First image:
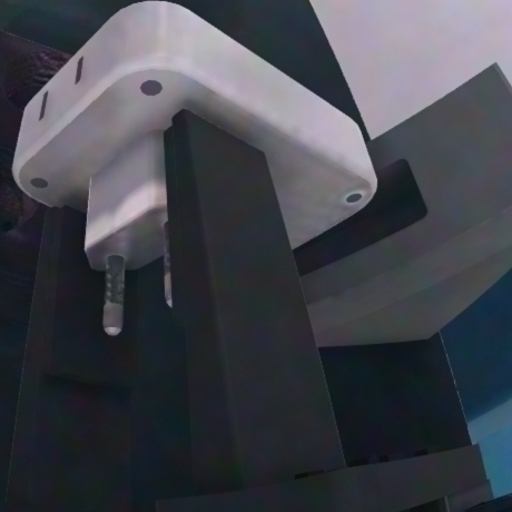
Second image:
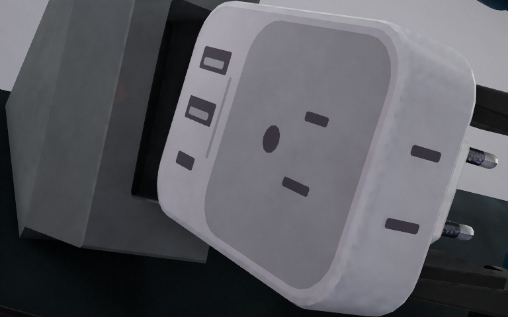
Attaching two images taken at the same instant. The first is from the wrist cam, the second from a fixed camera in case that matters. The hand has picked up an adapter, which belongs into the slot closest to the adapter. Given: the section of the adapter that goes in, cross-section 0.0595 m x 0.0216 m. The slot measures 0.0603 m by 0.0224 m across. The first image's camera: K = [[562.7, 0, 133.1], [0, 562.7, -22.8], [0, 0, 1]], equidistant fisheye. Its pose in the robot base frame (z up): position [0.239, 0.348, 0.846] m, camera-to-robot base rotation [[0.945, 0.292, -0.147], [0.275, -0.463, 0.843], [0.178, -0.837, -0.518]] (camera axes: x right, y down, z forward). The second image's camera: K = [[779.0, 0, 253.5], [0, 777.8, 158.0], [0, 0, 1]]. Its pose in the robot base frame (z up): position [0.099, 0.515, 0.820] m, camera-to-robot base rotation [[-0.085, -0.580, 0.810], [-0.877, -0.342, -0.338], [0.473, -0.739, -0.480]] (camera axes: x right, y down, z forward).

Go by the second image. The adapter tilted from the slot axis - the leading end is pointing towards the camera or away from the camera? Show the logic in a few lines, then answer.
Leading end at (207, 109)
50 mm back along its center line: (308, 149)
If it were straight, that would be at (334, 118)
The difference has a component of 20.0 px towards the camera
At about 3.11 px/mm, that's 20.0 / 3.11 = 6.4 mm
Its rear end leans asin(6.4 / 50) = 7° that way, so its leading end points away from the camera
So: Away

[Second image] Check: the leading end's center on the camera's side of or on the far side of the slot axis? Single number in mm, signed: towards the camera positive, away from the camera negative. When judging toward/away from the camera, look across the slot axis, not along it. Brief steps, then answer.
The second image: leading end at (207, 109), slot at (180, 104)
The first image: leading end at (305, 212), slot at (332, 227)
Let g be the gap along the axis, d the offset away from the second image's camera, and s the offset downward in the second image
s ≈ 0.8 mm
In the second image it looks 7.5 mm out along the axis: 0.56 g + 0.83 d = 7.5
In the first image it looks 9.5 mm out along the axis: 0.5 g - 0.77 d + 0.41 s = 9.5
Solving: g = 15.8 mm, d = -1.6 mm
So: +1.6

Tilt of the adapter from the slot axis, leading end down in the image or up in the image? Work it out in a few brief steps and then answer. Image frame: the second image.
Leading end at (207, 109)
50 mm back along its center line: (308, 149)
If it were straight, that would be at (334, 118)
The difference has a component of 31.9 px down in the image
At about 4.34 px/mm, that's 31.9 / 4.34 = 7.4 mm
Its rear end leans asin(7.4 / 50) = 9° that way, so its leading end points up in the image
So: Up

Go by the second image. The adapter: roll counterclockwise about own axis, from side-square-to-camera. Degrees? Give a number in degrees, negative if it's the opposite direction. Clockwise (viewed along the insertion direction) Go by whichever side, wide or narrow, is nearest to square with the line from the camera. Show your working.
Across its leading end, its midline runs from (184, 185) to (230, 31)
Square to the camera, that would run from (178, 184) to (236, 34)
So it's rolled about 5° counterclockwise
So: +5

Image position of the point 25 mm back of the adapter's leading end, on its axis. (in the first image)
(249, 185)

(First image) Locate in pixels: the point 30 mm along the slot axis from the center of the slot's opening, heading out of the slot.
(287, 201)

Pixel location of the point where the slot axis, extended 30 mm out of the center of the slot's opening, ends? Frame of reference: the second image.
(243, 108)

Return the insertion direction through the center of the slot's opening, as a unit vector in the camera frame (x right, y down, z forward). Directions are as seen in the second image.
[-0.63, -0.09, 0.77]

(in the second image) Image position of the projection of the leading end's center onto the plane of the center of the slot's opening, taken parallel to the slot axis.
(176, 107)

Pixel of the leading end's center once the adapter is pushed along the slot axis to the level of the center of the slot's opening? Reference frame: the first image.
(328, 225)
